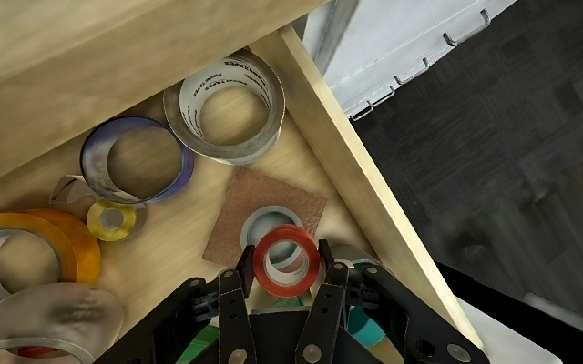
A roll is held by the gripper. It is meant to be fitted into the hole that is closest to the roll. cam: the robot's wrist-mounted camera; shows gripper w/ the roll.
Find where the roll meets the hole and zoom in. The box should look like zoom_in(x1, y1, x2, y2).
zoom_in(220, 180, 350, 310)
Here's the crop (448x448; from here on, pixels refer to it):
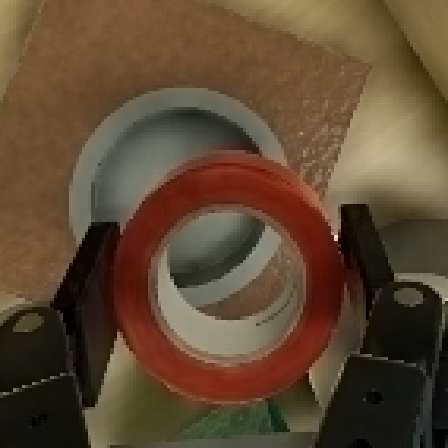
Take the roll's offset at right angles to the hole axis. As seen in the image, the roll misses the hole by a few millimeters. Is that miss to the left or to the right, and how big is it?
To the right, 10.7 mm
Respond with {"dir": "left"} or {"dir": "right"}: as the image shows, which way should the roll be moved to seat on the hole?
{"dir": "left"}
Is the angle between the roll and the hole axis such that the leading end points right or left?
right
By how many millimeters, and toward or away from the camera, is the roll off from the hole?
8.4 mm away from the camera.
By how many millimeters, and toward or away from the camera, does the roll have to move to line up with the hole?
8.4 mm toward the camera.
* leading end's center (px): [230, 255]
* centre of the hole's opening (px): [182, 197]
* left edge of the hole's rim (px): [90, 214]
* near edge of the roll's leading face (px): [214, 151]
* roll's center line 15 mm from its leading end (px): [227, 276]
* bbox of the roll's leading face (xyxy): [127, 151, 334, 360]
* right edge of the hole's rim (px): [270, 180]
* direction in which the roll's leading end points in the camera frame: [0.02, 0.05, 1.00]
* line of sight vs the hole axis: 15°
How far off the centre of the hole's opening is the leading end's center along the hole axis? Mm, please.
Hard to tell from this far: probably 23 to 44 mm. A closer look would settle it.
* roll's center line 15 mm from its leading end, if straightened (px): [236, 278]
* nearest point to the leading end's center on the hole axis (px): [184, 230]
